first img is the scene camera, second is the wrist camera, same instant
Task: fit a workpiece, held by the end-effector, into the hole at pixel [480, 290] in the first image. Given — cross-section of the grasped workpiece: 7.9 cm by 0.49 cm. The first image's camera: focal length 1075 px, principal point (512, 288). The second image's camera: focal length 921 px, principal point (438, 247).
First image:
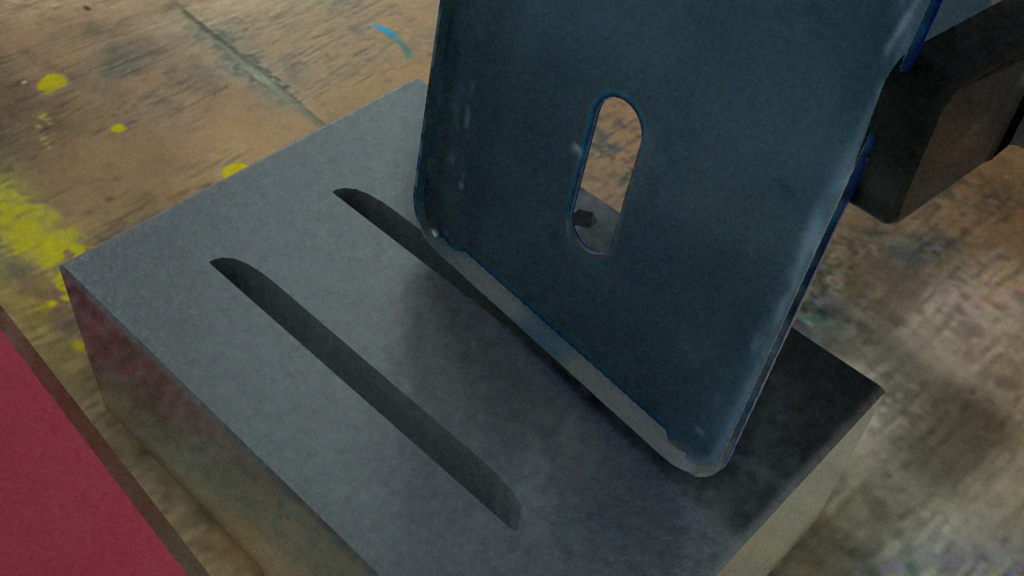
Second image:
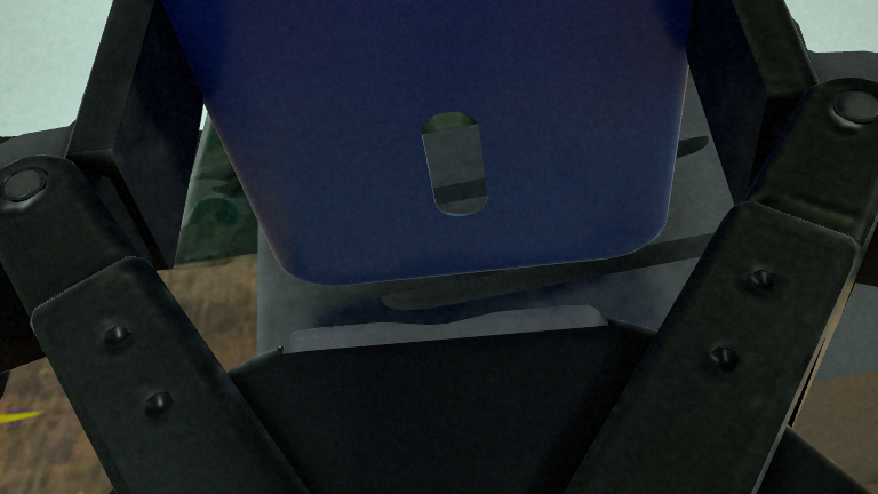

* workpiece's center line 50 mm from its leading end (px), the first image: (617, 102)
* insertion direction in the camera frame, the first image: [-0.08, 0.68, 0.73]
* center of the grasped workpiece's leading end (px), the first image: (551, 344)
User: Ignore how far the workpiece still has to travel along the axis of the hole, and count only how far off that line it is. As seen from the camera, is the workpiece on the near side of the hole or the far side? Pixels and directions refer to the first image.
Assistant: near
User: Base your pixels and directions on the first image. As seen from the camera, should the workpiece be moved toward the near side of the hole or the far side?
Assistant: far
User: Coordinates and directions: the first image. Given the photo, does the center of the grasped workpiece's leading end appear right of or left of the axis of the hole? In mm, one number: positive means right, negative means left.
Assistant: 14.0
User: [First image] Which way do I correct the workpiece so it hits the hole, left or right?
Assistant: left
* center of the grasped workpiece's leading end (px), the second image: (472, 267)
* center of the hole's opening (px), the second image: (570, 270)
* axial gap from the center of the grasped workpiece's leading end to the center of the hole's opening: 3.7 mm
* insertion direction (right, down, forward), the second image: [0.14, 0.68, 0.72]
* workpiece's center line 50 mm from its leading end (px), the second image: (446, 99)
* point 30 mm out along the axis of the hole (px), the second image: (564, 163)
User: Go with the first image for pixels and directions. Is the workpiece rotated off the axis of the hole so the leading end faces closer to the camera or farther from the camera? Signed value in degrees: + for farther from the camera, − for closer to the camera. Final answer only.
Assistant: -7
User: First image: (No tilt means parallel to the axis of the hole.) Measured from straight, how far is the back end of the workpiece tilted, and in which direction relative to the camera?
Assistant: 7°, away from the camera
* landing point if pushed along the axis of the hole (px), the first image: (549, 357)
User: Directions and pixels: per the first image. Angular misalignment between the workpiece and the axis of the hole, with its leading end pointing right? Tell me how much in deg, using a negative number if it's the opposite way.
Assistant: -5
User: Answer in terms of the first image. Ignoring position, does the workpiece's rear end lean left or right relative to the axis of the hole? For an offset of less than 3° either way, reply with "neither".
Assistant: right
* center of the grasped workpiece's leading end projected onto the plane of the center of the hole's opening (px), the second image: (474, 279)
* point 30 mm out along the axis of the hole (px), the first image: (490, 170)
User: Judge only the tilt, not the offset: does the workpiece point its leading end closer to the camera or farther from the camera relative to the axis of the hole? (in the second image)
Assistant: farther
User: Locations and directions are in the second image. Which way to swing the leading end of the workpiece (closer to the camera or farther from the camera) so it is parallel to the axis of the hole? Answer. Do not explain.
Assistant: closer
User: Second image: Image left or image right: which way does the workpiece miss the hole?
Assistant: Image left
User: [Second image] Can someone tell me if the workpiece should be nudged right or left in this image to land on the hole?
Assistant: It should be nudged right.
